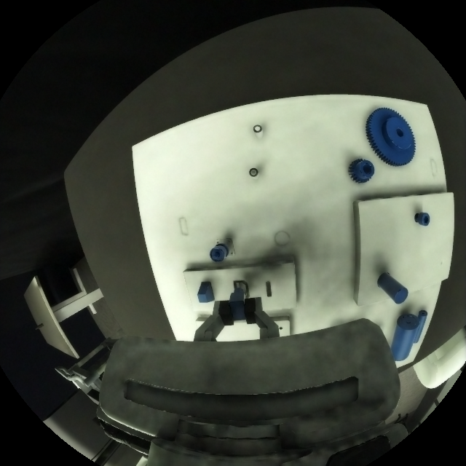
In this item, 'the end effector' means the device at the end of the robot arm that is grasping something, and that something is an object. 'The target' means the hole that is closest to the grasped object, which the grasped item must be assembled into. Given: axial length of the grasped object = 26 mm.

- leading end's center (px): x=240, y=295
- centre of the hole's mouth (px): x=241, y=290
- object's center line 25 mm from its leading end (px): x=238, y=311
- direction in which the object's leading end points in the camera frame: [0.10, -0.24, 0.97]
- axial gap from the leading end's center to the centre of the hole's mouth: 11 mm
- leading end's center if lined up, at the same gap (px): x=239, y=295
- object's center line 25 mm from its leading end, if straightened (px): x=234, y=309
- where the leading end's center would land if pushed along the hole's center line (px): x=242, y=290
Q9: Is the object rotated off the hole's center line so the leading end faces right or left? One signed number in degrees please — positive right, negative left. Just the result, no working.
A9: -9
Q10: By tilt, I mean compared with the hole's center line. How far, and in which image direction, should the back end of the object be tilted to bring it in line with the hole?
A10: 9° to the left
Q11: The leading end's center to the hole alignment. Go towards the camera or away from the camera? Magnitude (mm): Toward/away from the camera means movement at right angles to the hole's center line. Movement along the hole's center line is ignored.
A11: 0 mm
